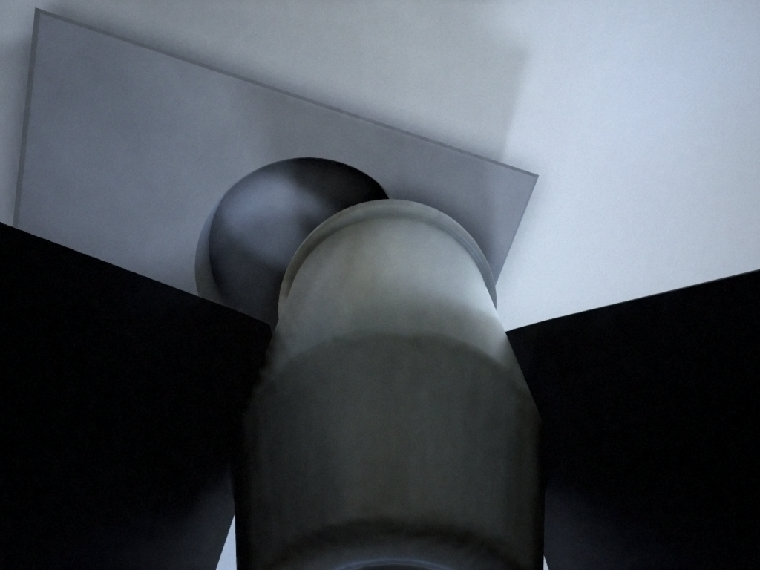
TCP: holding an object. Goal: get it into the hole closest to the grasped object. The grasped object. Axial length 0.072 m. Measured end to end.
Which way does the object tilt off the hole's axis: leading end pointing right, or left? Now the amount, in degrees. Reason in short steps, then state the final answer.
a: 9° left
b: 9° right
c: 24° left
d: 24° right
Leading end at (387, 305)
50 mm back along its center line: (394, 466)
If it were straight, that would be at (453, 454)
The difference has a component of 60.3 px left
At about 8.12 px/mm, that's 60.3 / 8.12 = 7.4 mm
Its back end leans asin(7.4 / 50) = 9° that way, so its leading end points right
Final answer: b

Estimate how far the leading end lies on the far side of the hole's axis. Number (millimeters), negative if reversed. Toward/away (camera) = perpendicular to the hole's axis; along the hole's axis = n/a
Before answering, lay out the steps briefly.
Leading end at (387, 305), hole at (309, 273)
Gap along the axis ≈ 3.9 mm
Pushed straight in, it lands at (384, 299)
Its miss has a component of 44.1 px farther from the camera
Scale that way ≈ 4.29 px/mm
Offset = 44.1 / 4.29 = 10.3 mm
Final answer: 10.3
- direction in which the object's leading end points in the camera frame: [0.00, -0.36, 0.93]
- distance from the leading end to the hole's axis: 17.7 mm
